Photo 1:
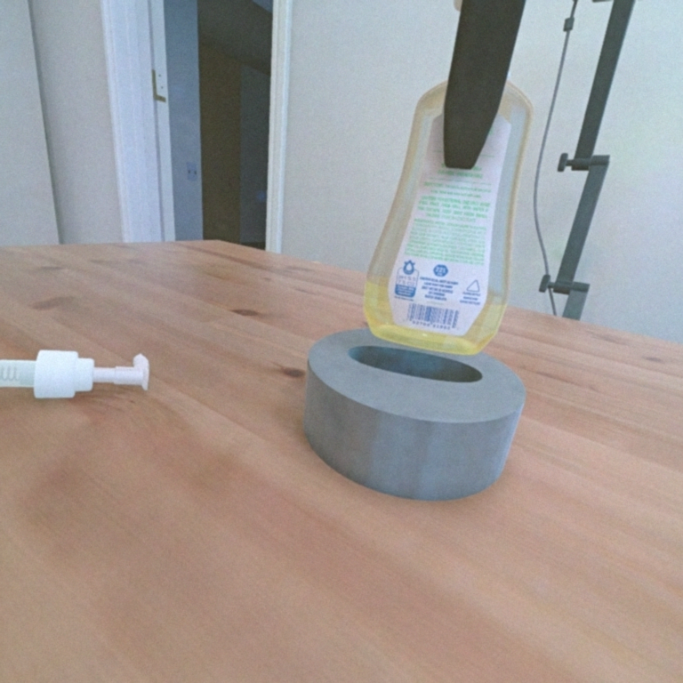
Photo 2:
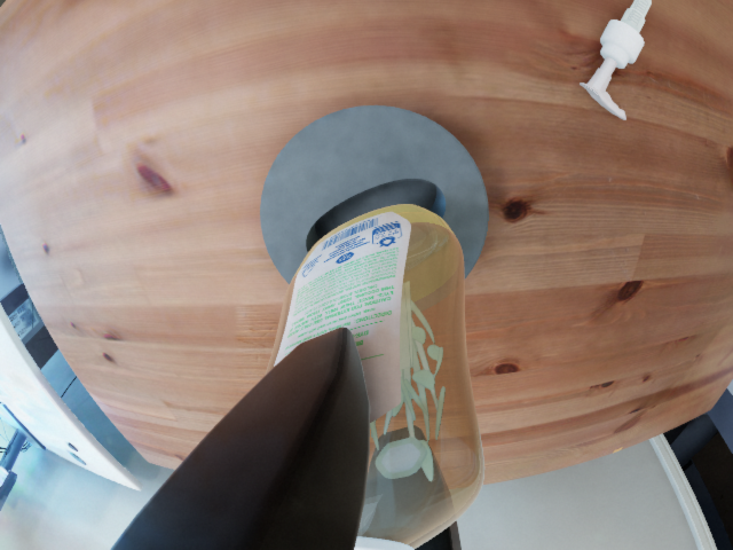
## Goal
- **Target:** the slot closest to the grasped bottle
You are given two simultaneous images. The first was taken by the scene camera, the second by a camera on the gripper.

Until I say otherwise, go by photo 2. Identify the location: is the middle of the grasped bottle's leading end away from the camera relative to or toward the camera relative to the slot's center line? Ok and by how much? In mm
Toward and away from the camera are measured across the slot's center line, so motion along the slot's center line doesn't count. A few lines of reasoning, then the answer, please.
Photo 2: leading end at (371, 248), slot at (374, 226)
Photo 1: leading end at (423, 338), slot at (413, 362)
Let g be the gap along the axis, d the offset away from photo 2's camera, and s the offset to the right in photo 2
s ≈ -0.7 mm
In photo 2 it looks 11.0 mm out along the axis: 0.35 g + 0.94 d + 0.01 s = 11.0
In photo 1 it looks 14.7 mm out along the axis: 0.93 g + 0.34 d + 0.16 s = 14.7
Solving: g = 13.5 mm, d = 6.7 mm
Answer: Away, 6.7 mm
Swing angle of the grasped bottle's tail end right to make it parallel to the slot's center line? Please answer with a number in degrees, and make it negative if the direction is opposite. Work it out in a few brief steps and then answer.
Leading end at (371, 248)
50 mm back along its center line: (368, 310)
If it were straight, that would be at (369, 309)
The difference has a component of 1.6 px left
At about 2.86 px/mm, that's 1.6 / 2.86 = 0.6 mm
Its tail end leans asin(0.6 / 50) = 1° that way, so its leading end points right
Answer: 1
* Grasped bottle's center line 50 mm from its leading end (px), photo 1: (442, 251)
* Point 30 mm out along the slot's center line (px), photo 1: (422, 313)
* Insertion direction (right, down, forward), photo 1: [-0.11, 0.93, 0.35]
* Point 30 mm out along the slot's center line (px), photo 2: (373, 251)
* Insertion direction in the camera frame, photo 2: [0.03, -0.49, 0.87]
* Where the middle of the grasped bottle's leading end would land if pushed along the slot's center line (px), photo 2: (372, 238)
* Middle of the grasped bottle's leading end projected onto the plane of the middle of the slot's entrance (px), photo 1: (419, 360)
